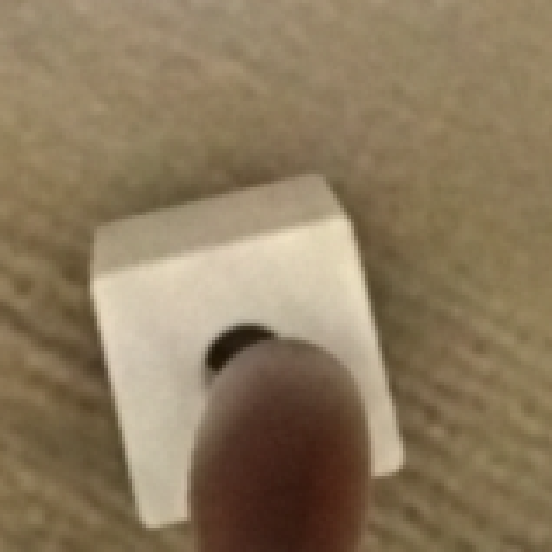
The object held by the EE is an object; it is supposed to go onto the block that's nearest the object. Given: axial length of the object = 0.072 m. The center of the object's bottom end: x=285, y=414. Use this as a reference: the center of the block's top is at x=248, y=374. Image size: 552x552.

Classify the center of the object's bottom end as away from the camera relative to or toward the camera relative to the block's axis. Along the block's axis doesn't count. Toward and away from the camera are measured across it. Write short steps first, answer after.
Leading end at x=285, y=414, block at x=248, y=374
Gap along the axis ≈ 3.0 mm
Pushed straight on, it lands at x=282, y=406
Its miss has a component of 40.6 px away from the camera
Scale that way ≈ 9.14 px/mm
Offset = 40.6 / 9.14 = 4.4 mm
Final answer: Away
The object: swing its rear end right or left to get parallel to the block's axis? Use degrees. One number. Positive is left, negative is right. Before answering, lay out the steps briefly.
Leading end at x=285, y=414
30 mm back along its center line: x=284, y=531
If it were straight, that would be at x=314, y=513
The difference has a component of 32.7 px left
At about 10.76 px/mm, that's 32.7 / 10.76 = 3.0 mm
Its rear end leans asin(3.0 / 30) = 6° that way, so its leading end points right
Final answer: -6
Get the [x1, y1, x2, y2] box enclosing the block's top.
[87, 213, 408, 538]
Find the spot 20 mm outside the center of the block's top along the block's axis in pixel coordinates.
x=262, y=431
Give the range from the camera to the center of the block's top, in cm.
21.8 cm
